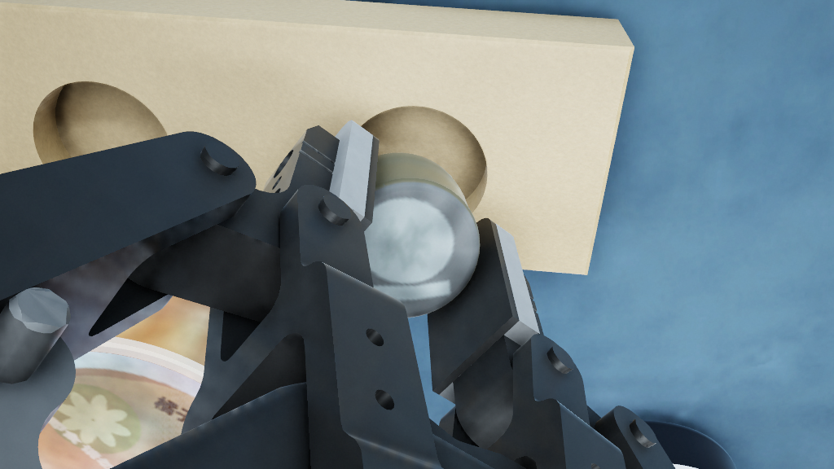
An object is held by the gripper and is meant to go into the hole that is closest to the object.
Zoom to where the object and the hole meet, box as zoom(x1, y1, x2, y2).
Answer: zoom(220, 100, 510, 390)
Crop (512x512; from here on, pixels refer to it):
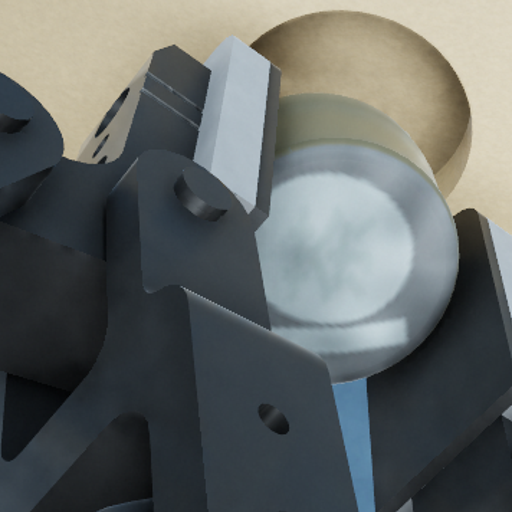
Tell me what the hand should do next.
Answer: Swing the object's tail end 11.6° left and 12.3° to the far side, pivoting on its leading end. Shift the object 2.2 mm right. Then guide it straight in.
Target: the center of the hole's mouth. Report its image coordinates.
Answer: [344, 131]
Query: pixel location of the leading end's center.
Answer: [310, 214]
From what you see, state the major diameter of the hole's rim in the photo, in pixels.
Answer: 256 px
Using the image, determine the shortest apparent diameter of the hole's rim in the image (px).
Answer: 228 px
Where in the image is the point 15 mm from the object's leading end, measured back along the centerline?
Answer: [328, 260]
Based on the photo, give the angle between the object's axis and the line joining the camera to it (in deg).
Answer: 21.5°
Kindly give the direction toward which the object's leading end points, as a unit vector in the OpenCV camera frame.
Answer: [-0.16, -0.36, 0.92]
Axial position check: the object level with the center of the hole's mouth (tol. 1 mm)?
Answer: No
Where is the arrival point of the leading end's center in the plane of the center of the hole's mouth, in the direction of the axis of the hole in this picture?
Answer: [327, 134]
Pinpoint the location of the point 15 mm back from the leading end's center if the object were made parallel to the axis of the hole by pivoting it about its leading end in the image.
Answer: [297, 281]
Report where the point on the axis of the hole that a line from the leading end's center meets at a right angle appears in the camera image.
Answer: [329, 211]
